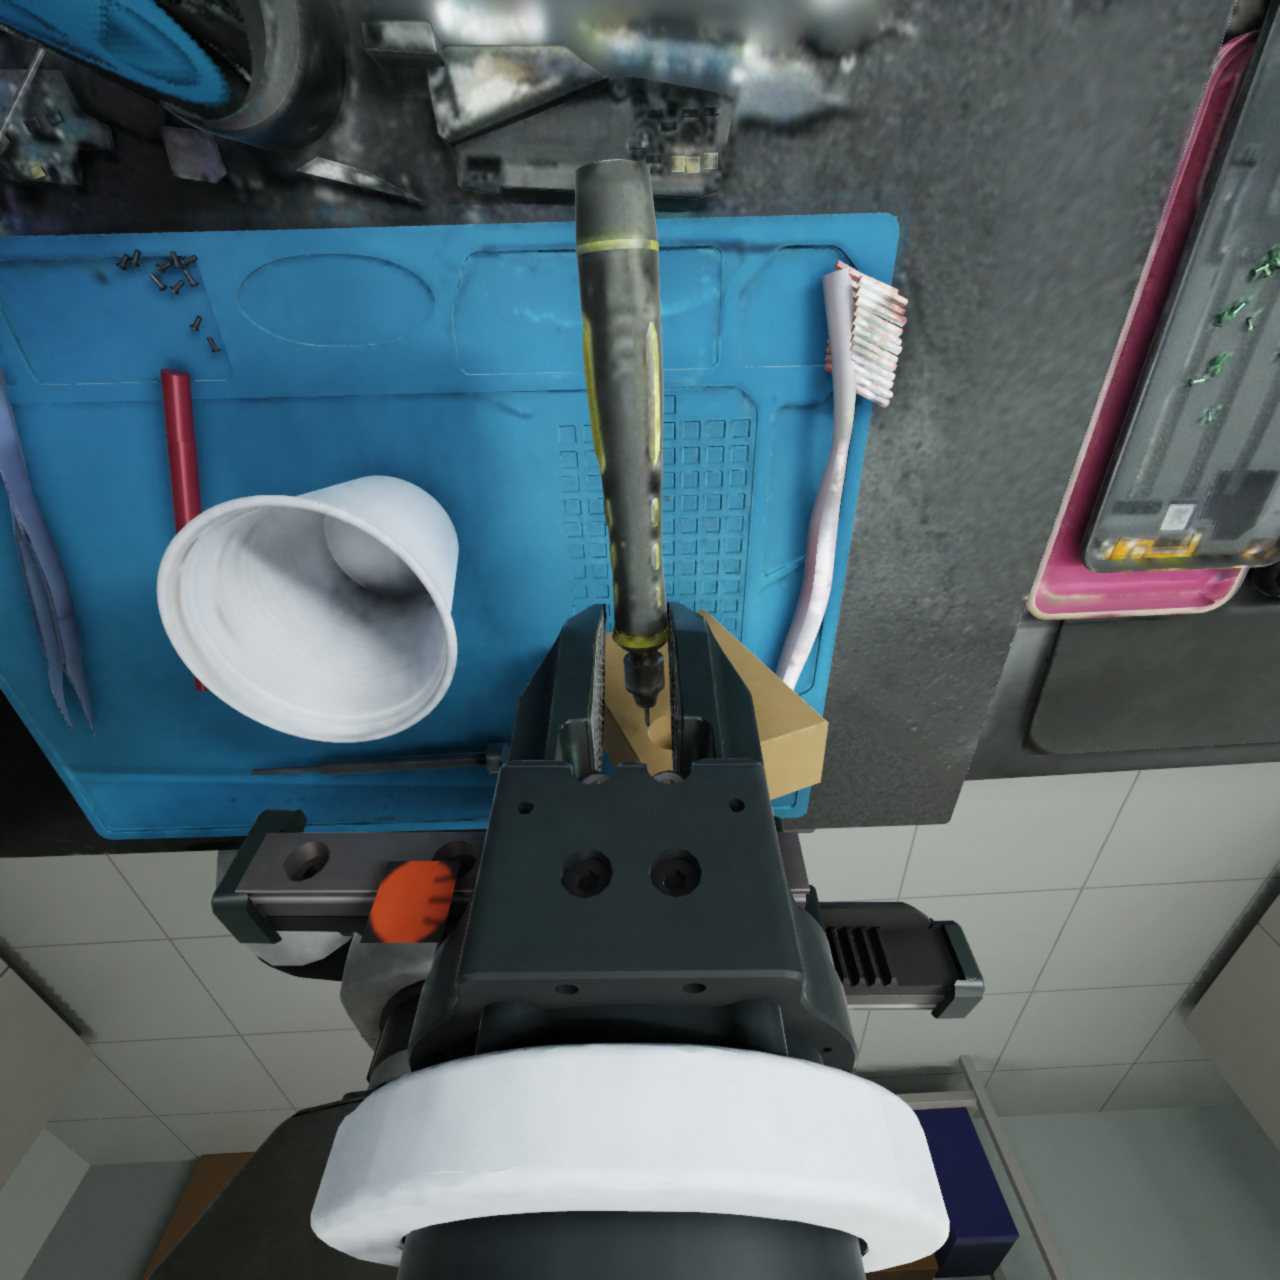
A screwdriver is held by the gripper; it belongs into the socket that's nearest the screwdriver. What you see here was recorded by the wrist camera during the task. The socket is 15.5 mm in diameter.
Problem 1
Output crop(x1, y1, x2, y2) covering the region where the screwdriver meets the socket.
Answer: crop(540, 590, 770, 820)
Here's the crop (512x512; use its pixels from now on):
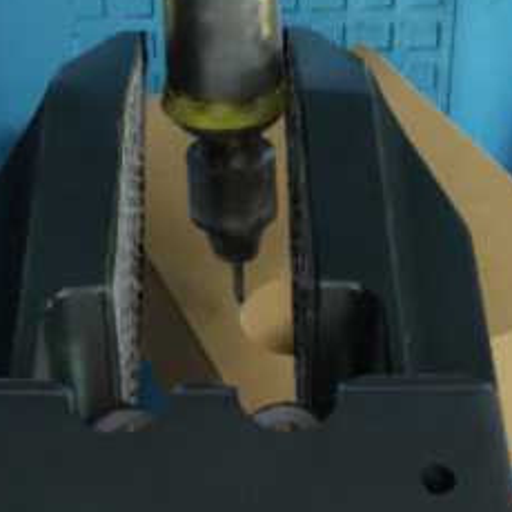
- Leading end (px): (239, 302)
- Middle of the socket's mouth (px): (302, 314)
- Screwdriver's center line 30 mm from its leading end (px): (225, 81)
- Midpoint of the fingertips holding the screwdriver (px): (227, 42)
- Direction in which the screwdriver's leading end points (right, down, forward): [0.06, 0.90, 0.44]
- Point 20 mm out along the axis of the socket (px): (298, 180)
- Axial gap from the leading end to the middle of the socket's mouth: 2.6 mm
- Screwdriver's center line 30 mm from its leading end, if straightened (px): (227, 91)
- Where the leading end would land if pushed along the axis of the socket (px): (240, 319)
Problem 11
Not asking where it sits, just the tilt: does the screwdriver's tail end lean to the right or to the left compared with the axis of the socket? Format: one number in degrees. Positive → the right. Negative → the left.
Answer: 0
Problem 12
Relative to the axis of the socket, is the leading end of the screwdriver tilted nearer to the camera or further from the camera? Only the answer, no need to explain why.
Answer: Nearer
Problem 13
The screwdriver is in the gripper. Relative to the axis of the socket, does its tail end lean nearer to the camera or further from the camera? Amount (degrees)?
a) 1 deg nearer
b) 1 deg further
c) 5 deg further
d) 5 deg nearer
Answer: c
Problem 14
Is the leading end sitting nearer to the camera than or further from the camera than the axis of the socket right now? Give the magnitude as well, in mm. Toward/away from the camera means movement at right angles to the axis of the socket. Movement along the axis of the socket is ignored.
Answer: Nearer, 0.4 mm
